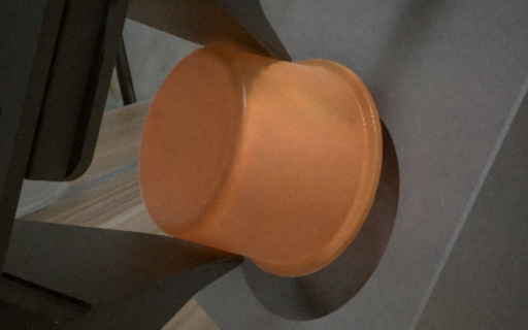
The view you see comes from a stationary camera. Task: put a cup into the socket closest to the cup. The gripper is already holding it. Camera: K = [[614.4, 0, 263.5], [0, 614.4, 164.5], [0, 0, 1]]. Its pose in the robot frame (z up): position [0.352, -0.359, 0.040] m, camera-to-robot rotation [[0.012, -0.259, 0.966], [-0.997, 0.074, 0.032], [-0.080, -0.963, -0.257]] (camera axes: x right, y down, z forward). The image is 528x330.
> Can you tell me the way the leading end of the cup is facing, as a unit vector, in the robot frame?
[0.56, -0.73, -0.39]
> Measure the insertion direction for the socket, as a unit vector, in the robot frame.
[0.52, -0.72, -0.46]
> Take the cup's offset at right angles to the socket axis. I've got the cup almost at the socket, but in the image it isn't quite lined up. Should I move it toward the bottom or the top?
bottom
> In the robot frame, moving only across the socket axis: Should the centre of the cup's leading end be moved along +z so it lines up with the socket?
no
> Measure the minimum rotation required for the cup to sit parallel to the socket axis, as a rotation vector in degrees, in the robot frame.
[3, 3, -2]
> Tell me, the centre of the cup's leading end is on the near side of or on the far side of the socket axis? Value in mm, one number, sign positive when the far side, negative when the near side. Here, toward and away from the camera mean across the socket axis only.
+4.3
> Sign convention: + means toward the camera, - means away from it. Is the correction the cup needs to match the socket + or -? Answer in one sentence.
The correction is +.
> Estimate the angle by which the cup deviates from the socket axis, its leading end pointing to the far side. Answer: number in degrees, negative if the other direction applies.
+2
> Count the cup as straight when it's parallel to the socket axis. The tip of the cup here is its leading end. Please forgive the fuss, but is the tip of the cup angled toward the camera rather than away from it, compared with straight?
No
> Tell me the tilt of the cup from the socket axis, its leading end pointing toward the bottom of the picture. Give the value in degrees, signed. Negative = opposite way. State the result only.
-4
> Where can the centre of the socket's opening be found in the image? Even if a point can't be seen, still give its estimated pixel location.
[307, 203]
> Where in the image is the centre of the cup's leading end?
[297, 166]
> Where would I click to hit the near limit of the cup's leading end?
[377, 189]
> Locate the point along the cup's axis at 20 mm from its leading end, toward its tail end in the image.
[242, 153]
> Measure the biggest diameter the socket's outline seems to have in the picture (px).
232 px
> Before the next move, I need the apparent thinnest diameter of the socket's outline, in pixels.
155 px
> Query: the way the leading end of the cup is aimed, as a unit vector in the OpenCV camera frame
[0.76, 0.18, 0.62]
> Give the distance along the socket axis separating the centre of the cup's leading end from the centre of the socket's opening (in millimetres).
4.2 mm
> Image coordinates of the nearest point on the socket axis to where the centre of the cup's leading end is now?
[296, 200]
